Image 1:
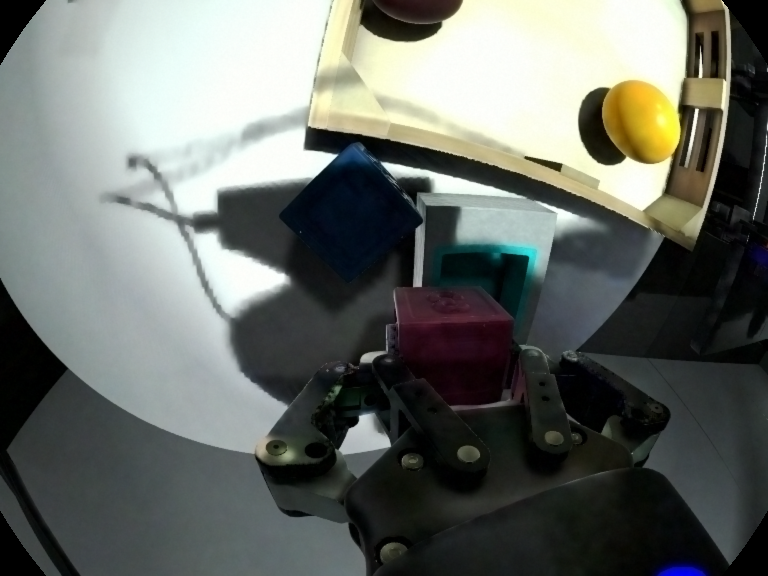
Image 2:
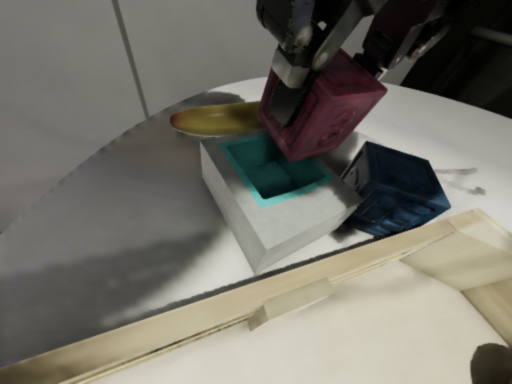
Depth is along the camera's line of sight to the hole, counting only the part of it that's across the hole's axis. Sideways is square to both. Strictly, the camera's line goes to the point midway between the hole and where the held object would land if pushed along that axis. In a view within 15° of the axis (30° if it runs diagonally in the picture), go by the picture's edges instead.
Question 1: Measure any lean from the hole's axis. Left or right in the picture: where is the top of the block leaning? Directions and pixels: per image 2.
Right
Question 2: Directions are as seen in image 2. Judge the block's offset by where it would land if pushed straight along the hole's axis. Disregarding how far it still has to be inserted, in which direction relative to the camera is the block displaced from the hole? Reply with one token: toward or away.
away
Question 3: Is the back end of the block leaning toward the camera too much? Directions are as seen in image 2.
Yes
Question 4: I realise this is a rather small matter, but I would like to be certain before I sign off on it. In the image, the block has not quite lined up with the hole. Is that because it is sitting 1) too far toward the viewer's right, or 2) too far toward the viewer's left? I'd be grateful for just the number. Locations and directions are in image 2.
1
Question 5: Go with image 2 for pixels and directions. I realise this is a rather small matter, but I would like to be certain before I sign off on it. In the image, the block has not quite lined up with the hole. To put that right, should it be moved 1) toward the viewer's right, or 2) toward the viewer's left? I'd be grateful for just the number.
2
